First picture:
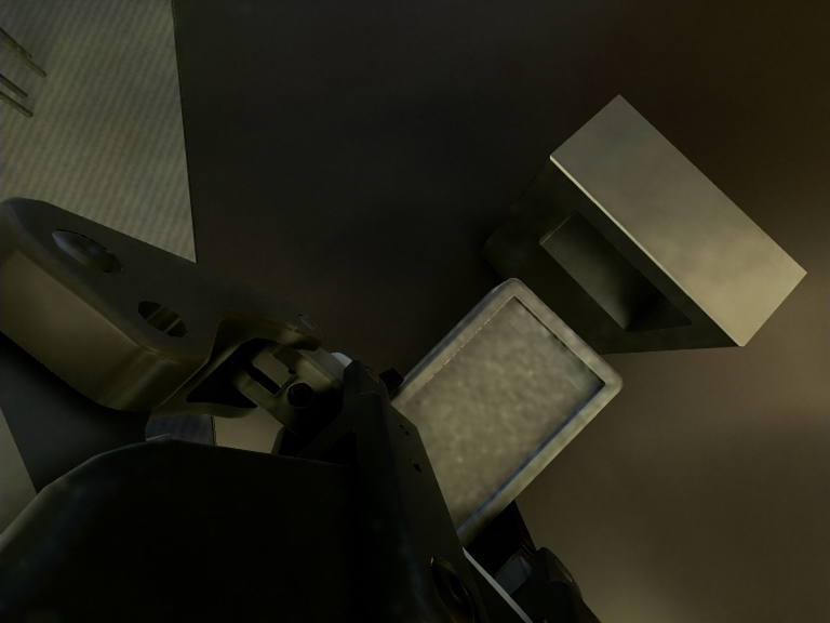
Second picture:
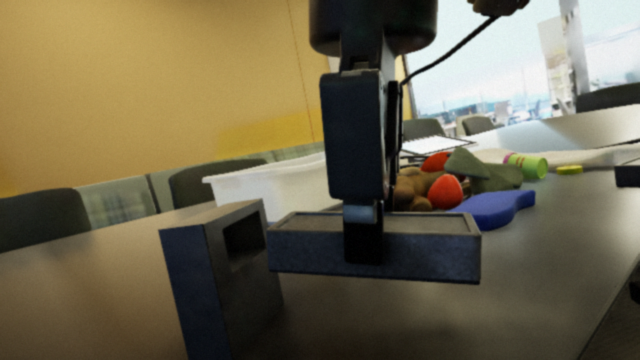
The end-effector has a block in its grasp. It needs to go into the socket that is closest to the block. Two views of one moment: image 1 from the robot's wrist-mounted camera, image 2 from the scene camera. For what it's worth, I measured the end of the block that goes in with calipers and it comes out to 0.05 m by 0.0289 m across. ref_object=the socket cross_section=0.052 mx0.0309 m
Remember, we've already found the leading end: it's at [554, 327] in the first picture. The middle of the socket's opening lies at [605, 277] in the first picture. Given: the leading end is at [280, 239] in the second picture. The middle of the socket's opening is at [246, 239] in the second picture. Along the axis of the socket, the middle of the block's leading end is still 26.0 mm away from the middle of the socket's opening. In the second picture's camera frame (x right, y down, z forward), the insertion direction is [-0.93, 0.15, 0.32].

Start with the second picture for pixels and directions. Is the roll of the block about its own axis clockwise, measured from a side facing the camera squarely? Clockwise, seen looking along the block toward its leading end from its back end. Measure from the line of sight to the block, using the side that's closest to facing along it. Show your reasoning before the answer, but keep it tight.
Across its leading end, its midline runs from [278, 219] to [281, 259]
Square to the camera, that would run from [281, 218] to [279, 260]
So it's rolled about 18° counterclockwise
Final answer: no

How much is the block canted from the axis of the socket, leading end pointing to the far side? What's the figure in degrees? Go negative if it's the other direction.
-4

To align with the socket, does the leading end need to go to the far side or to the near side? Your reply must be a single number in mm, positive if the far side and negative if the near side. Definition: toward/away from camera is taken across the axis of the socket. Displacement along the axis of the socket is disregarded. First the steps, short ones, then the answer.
The second picture: leading end at [280, 239], socket at [246, 239]
The first picture: leading end at [554, 327], socket at [605, 277]
Let g be the gap along the axis, d the offset away from the second picture's camera, and s the offset downward in the second picture
s ≈ 2.6 mm
In the second picture it looks 22.8 mm out along the axis: 0.85 g + 0.52 d = 22.8
In the first picture it looks -0.1 mm across the axis (right is positive): 0.88 d - 0.47 s = -0.1
Solving: g = 26.0 mm, d = 1.3 mm
Final answer: -1.3

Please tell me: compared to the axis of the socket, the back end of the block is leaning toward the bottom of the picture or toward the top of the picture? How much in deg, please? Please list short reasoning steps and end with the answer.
Leading end at [280, 239]
50 mm back along its center line: [351, 241]
If it were straight, that would be at [349, 231]
The difference has a component of 9.9 px toward the bottom of the picture
At about 1.55 px/mm, that's 9.9 / 1.55 = 6.4 mm
Its back end leans asin(6.4 / 50) = 7° that way, so its leading end points toward the top of the picture
Final answer: down, 7°
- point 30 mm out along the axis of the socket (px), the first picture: [549, 332]
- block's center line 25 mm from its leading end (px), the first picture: [505, 376]
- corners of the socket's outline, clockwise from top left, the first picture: [537, 241], [576, 207], [693, 324], [628, 333]
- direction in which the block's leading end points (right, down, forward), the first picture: [0.71, -0.71, 0.02]
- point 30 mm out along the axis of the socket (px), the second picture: [284, 234]
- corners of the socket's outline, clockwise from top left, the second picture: [221, 228], [258, 210], [266, 248], [231, 273]
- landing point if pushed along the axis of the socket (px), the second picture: [247, 242]
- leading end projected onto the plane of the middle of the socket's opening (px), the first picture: [601, 280]
